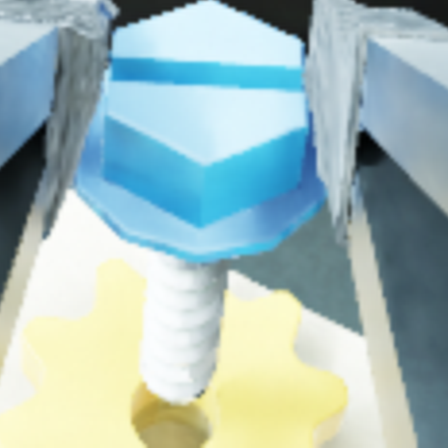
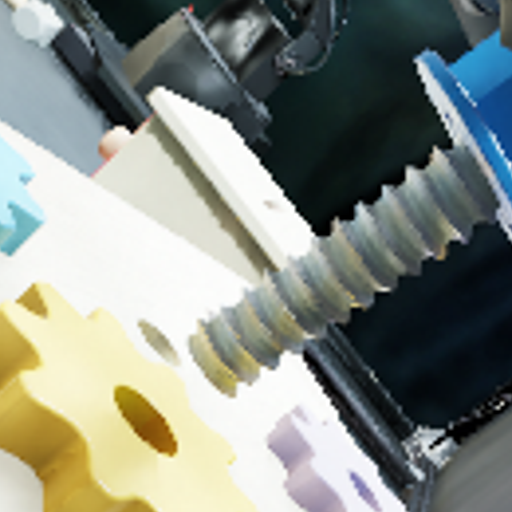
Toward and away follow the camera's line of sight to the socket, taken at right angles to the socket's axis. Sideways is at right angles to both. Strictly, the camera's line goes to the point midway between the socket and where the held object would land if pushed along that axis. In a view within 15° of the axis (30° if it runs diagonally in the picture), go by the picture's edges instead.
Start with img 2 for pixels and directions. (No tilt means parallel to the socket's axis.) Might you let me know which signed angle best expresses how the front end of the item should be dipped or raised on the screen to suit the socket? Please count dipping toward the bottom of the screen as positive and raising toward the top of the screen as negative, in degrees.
+6°

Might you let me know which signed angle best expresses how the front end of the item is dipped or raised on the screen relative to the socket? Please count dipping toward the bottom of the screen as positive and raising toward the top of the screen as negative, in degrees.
-6°
